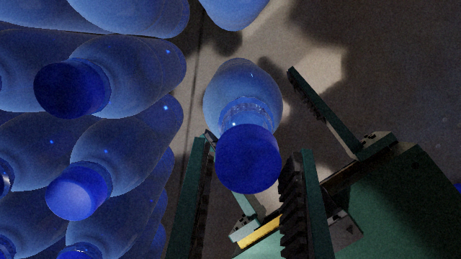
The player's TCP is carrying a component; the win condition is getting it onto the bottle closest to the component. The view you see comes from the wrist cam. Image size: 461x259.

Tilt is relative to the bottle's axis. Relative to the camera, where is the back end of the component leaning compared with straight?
Away from the camera
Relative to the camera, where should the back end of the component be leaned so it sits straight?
Toward the camera
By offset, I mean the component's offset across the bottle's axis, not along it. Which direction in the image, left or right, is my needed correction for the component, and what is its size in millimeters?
Right, 1.9 mm
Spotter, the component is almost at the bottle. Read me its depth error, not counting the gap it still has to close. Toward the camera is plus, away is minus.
-5.1 mm
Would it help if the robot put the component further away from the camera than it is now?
No
